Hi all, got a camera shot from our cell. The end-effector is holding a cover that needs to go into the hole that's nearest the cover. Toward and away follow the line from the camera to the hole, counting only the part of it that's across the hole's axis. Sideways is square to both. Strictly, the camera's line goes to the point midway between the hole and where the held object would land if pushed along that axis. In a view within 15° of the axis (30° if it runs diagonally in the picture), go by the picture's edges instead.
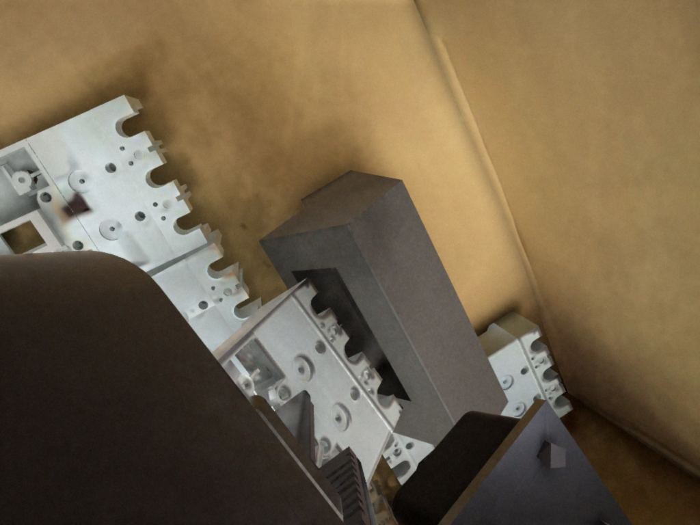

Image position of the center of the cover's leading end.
(331, 356)

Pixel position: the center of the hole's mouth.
(350, 335)

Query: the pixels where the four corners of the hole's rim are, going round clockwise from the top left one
(290, 271), (335, 267), (411, 401), (362, 390)

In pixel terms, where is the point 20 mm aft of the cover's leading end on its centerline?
(312, 381)

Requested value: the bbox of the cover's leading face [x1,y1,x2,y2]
[261, 277, 403, 426]

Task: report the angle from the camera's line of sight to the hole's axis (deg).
62°

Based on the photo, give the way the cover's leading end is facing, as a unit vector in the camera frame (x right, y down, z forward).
[0.37, -0.39, 0.84]

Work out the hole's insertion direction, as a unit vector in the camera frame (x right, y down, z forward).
[0.63, -0.55, 0.55]

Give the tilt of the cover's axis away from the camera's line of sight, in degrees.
42°

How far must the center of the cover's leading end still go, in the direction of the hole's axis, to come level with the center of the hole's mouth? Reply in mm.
15.1 mm

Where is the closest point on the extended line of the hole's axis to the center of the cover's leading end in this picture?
(330, 356)

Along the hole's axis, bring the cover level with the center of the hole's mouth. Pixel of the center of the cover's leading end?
(351, 335)

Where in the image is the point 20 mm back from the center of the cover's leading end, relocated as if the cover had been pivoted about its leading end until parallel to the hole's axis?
(302, 385)

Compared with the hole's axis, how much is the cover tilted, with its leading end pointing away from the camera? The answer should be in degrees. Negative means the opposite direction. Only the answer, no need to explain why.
24

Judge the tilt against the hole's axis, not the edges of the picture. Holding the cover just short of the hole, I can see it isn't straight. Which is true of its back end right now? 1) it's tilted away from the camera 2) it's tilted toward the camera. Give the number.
2

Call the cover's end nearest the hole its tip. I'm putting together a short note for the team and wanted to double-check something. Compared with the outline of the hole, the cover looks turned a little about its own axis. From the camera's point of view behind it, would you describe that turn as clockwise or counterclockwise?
Counterclockwise

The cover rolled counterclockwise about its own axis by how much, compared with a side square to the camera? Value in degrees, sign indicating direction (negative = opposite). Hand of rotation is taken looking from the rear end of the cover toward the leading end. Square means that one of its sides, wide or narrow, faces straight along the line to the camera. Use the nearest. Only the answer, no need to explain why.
-21

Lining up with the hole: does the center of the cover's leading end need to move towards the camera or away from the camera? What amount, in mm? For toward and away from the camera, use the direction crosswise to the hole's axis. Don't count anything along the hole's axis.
away, 0.2 mm

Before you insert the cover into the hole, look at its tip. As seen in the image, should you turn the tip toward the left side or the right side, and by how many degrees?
The right side, 5 degrees

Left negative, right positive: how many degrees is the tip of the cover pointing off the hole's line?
-5°
